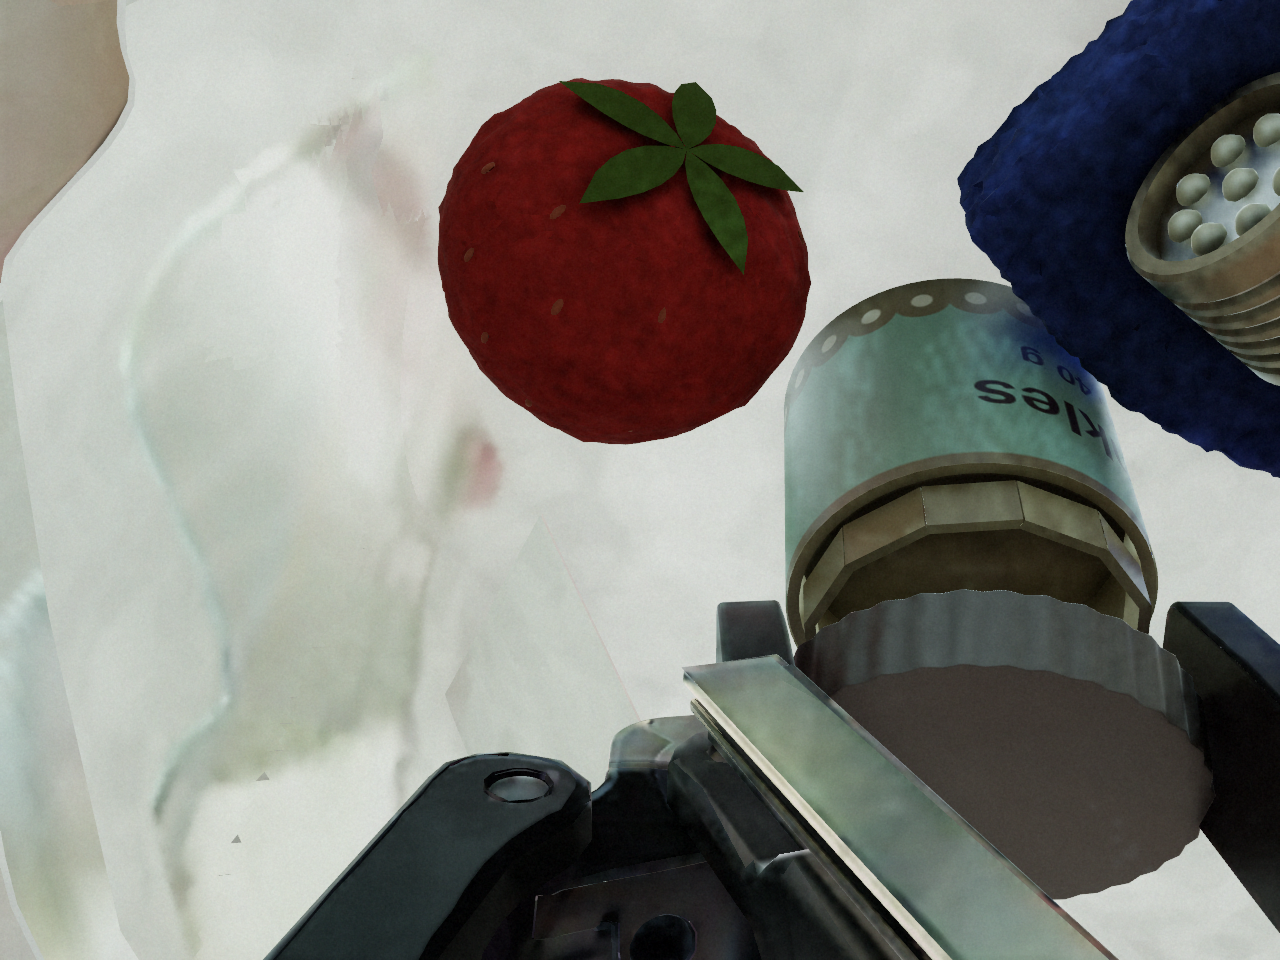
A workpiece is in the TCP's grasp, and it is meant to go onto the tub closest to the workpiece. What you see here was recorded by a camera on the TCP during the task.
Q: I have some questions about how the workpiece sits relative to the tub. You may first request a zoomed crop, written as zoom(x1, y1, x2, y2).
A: zoom(630, 310, 1280, 960)
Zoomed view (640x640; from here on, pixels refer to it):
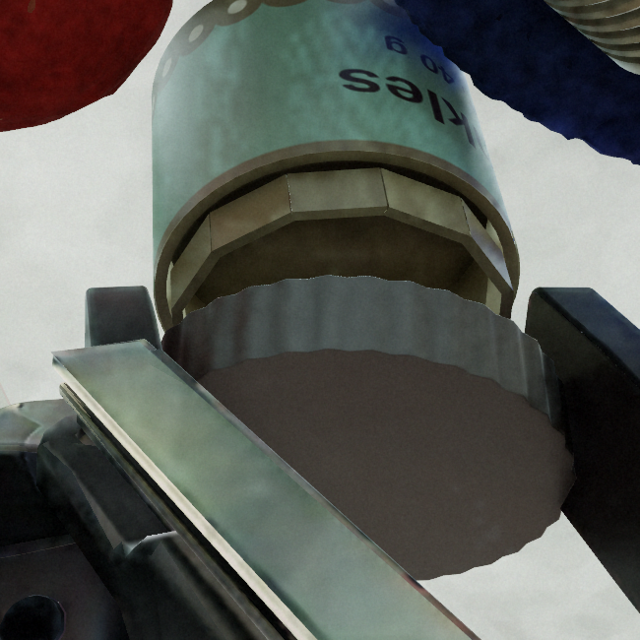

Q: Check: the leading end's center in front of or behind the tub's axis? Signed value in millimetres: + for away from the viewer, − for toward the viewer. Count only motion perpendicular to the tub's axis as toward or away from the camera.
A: -2

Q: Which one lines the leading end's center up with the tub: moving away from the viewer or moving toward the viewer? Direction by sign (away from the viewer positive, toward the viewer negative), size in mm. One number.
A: 2

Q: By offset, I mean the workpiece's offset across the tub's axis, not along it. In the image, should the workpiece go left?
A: No

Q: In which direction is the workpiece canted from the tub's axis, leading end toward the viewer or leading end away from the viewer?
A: Toward

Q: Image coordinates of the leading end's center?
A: [344, 407]

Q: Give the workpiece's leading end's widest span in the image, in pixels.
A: 427

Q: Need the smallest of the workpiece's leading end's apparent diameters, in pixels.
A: 240

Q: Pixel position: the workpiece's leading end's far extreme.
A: [362, 515]

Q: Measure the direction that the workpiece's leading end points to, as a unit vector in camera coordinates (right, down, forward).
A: [0.15, -0.72, 0.68]

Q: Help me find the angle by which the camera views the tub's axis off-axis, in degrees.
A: 47

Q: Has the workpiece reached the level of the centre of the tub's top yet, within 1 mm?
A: No

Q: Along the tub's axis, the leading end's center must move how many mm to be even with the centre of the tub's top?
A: 14 mm

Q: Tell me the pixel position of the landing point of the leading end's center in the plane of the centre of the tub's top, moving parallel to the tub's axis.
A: [332, 323]

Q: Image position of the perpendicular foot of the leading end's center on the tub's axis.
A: [352, 417]

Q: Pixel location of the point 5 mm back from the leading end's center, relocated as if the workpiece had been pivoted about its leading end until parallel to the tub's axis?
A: [349, 440]

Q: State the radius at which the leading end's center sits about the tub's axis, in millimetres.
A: 2

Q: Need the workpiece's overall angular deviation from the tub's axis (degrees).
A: 8
